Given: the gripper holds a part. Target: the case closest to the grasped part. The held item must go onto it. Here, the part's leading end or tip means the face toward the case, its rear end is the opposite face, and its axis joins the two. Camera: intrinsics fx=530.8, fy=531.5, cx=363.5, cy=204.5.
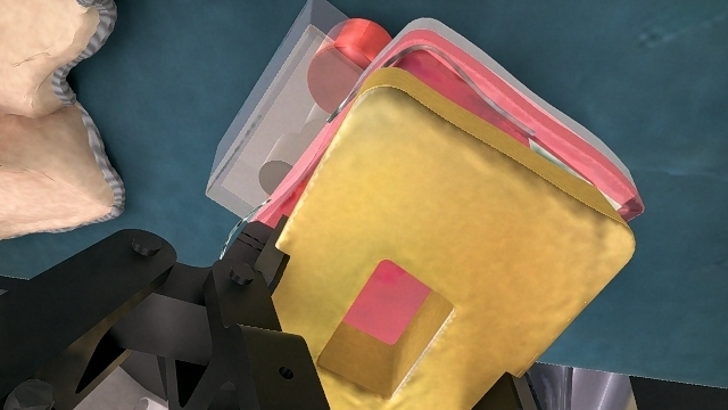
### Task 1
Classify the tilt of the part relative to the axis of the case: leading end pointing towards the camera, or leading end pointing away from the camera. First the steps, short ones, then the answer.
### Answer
Leading end at (387, 287)
20 mm back along its center line: (383, 328)
If it were straight, that would be at (376, 338)
The difference has a component of 10.0 px towards the camera
At about 2.55 px/mm, that's 10.0 / 2.55 = 3.9 mm
Its rear end leans asin(3.9 / 20) = 11° that way, so its leading end points away from the camera
=> Away
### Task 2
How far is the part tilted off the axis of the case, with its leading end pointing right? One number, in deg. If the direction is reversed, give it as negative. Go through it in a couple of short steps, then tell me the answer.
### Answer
Leading end at (387, 287)
20 mm back along its center line: (383, 328)
If it were straight, that would be at (376, 338)
The difference has a component of 5.1 px right
At about 3.78 px/mm, that's 5.1 / 3.78 = 1.3 mm
Its rear end leans asin(1.3 / 20) = 4° that way, so its leading end points left
=> -4
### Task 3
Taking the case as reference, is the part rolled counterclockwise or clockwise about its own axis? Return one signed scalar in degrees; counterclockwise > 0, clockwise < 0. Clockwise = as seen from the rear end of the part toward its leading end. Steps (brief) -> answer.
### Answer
Across its leading end, its midline runs from (280, 229) to (489, 342)
Matched to the case, that would run from (288, 217) to (479, 352)
So it's rolled about 8° counterclockwise
=> 8
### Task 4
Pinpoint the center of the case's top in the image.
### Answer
(393, 254)
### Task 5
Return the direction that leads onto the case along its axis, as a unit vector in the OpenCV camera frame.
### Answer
[0.19, -0.56, 0.81]
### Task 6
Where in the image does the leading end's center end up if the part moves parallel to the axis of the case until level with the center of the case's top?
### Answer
(395, 252)
